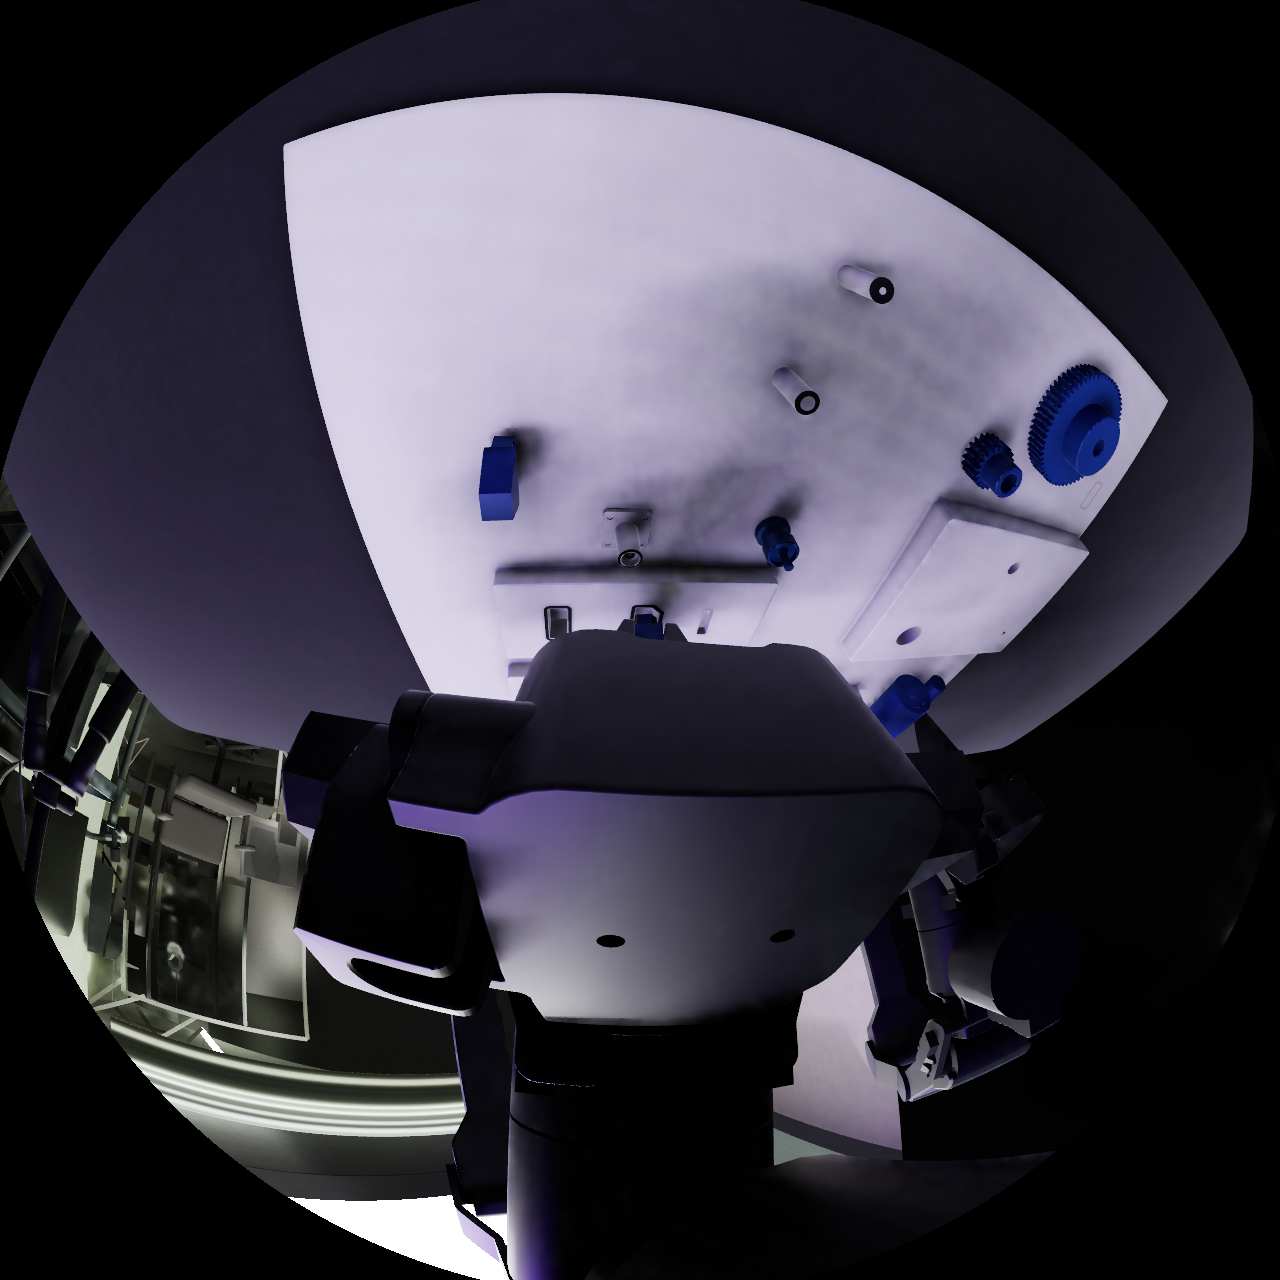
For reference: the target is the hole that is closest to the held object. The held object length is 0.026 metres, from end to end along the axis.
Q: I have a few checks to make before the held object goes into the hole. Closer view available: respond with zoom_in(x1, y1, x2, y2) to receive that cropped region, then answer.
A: zoom_in(580, 580, 680, 680)
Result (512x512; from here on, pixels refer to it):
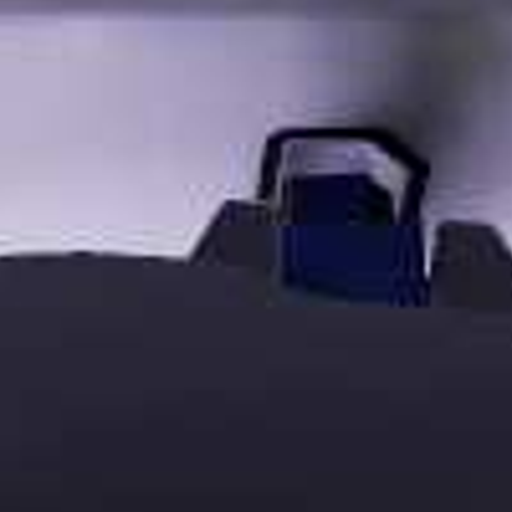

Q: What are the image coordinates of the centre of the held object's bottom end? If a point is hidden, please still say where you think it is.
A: [345, 258]

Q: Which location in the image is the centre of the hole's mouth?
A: [336, 216]

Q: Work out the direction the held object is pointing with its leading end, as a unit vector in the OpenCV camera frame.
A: [0.00, -0.59, 0.81]

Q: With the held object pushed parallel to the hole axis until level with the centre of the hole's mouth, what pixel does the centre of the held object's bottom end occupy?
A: [338, 214]

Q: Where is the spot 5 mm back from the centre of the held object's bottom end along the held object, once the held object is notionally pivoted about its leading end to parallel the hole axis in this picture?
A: [353, 307]

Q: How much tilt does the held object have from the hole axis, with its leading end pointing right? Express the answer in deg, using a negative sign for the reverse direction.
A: +4

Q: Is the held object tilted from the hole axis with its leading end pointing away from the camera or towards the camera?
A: away

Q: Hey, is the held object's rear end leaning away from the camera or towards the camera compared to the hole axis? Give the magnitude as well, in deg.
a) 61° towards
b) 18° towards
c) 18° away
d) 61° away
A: b

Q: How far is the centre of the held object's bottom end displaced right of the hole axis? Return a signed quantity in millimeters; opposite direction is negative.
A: 0
